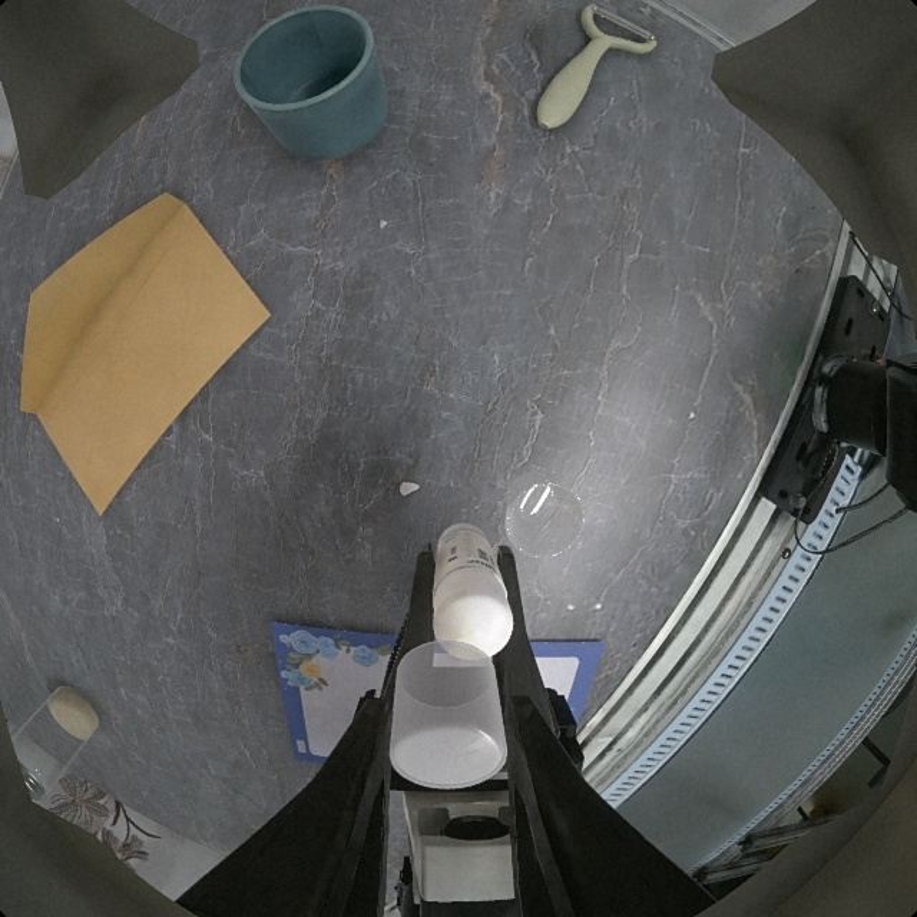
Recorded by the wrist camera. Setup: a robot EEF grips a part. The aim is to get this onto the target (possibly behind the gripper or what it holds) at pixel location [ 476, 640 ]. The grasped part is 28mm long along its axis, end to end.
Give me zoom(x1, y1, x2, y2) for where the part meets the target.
zoom(320, 560, 560, 800)
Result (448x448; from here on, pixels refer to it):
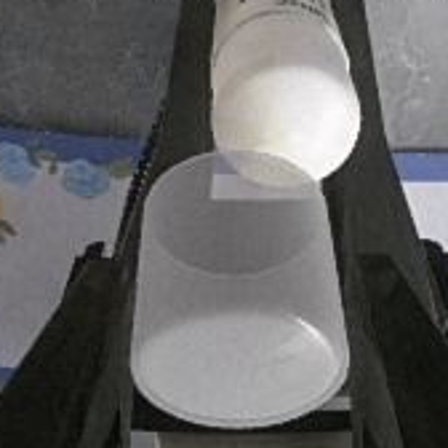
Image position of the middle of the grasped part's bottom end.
[235, 218]
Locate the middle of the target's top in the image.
[291, 149]
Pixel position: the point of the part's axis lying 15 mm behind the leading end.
[237, 297]
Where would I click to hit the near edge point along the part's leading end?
[229, 149]
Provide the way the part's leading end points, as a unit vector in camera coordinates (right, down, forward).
[-0.04, -0.27, 0.96]
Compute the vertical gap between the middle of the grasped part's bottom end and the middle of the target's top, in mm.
13.8
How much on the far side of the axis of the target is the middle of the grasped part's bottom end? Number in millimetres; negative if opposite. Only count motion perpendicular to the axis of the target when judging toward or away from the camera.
1.2
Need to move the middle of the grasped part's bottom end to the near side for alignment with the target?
yes
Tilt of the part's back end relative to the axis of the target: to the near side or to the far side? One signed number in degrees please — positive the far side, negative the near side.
2
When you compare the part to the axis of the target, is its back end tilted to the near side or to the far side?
far side
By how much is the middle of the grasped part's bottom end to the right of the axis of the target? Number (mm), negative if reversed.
-8.6
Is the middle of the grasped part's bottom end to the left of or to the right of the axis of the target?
left
